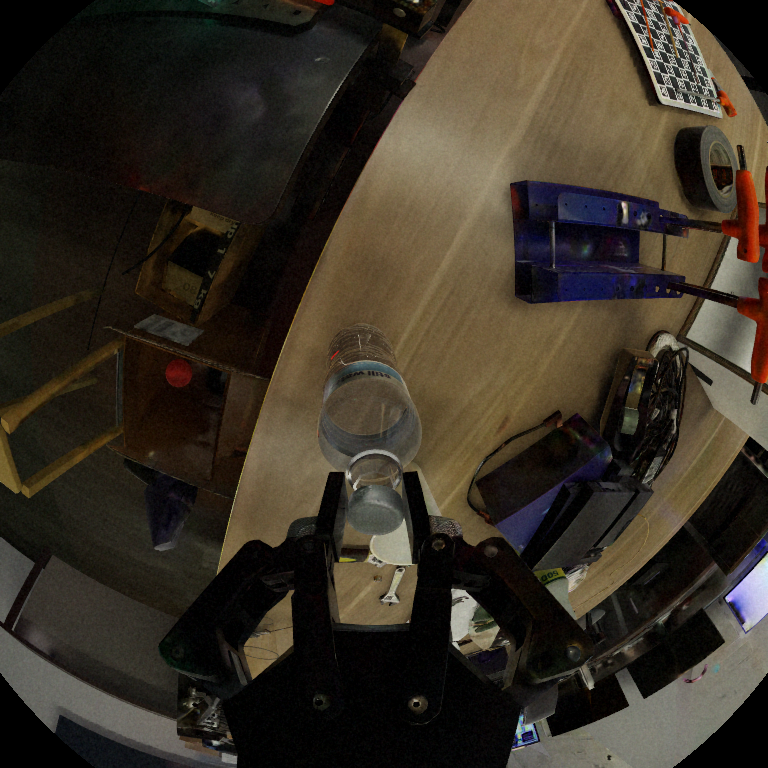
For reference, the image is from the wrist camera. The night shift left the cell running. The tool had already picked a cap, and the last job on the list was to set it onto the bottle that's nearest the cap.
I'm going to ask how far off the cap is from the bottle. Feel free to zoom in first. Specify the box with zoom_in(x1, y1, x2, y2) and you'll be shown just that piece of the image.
zoom_in(340, 440, 440, 540)
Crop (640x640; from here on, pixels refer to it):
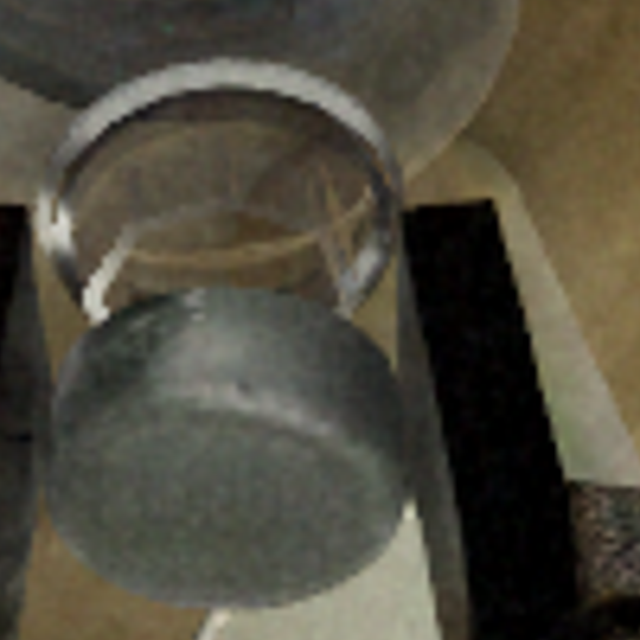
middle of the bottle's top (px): (222, 298)
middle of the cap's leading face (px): (227, 404)
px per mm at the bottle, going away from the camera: 9.3
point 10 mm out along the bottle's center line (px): (232, 392)
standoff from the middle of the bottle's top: 8 mm
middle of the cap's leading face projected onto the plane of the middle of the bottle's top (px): (219, 329)
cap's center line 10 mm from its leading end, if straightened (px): (237, 505)

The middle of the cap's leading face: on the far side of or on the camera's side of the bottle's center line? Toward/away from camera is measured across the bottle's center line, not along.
far side

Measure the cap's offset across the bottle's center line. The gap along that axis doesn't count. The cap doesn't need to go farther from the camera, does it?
No, it doesn't.

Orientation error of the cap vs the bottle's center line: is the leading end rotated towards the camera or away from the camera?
towards

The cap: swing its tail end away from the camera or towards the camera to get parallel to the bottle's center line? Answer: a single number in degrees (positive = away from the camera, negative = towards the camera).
-3

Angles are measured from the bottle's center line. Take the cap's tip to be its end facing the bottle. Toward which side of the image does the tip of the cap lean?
Right

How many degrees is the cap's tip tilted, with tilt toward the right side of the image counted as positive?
4°
